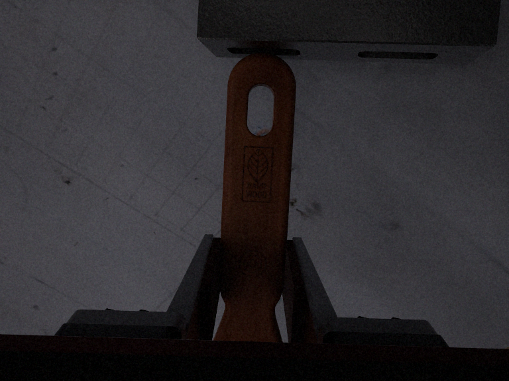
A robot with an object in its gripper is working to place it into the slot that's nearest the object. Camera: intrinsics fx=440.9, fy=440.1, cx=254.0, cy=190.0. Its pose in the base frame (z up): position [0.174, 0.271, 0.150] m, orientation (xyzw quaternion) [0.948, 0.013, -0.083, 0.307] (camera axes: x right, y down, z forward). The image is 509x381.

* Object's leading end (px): [263, 53]
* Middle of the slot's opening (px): [263, 51]
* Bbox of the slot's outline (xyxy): [225, 47, 300, 55]
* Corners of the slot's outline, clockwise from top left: [225, 47], [299, 49], [300, 55], [230, 53]
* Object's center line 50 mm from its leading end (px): [256, 189]
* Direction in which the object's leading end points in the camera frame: [0.05, -0.99, -0.11]
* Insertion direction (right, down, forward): [0.06, -0.99, -0.08]
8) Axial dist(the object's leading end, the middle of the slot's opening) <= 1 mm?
Yes
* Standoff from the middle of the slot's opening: 0.2 mm
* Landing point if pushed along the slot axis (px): [263, 52]
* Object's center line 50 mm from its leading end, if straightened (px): [254, 189]
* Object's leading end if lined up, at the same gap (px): [263, 52]
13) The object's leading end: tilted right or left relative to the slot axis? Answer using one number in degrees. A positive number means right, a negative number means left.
-1
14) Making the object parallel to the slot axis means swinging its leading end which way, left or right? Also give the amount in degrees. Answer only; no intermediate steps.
Right, 1°
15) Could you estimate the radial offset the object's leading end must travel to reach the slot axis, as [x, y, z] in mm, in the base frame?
[0.2, 0.9, 1.4]
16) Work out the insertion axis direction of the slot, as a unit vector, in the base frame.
[0.00, 0.85, -0.53]
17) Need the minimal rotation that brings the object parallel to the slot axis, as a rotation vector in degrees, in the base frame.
[-2, 0, 0]
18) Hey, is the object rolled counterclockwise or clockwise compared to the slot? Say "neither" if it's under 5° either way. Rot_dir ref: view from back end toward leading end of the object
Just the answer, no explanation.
Clockwise
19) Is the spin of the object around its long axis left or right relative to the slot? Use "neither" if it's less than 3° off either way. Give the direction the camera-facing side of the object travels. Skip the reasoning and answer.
Right
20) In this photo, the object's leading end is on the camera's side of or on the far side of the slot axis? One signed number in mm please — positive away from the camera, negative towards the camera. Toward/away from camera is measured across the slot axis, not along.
1.7
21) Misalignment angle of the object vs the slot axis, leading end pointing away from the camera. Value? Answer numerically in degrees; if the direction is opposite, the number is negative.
-2
